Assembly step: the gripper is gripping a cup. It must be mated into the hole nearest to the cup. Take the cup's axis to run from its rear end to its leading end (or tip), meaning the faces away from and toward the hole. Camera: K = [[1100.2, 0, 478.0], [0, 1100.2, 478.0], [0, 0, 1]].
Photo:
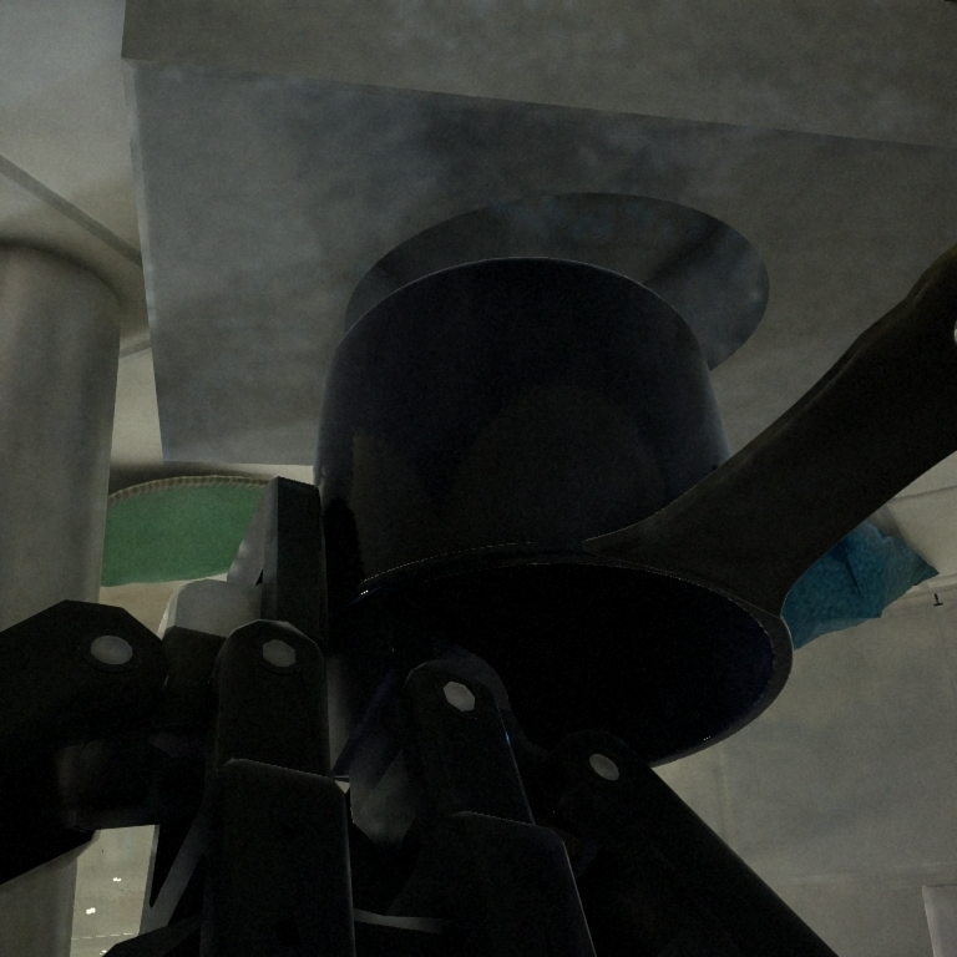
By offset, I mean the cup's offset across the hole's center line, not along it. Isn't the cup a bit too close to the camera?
No

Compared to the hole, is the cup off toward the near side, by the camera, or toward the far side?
Toward the far side, 3.5 mm.

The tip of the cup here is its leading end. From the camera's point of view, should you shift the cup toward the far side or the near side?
The near side

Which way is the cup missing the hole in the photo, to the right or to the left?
It's missing it to the left.

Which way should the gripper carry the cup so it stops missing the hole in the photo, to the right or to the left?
It should carry it to the right.

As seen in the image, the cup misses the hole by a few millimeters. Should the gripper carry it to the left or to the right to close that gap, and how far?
To the right, 8.7 mm

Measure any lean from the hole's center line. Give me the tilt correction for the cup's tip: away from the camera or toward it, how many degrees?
Toward the camera, 14°

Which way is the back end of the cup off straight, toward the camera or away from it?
Toward the camera, by 14°.

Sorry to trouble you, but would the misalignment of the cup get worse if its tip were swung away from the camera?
Yes
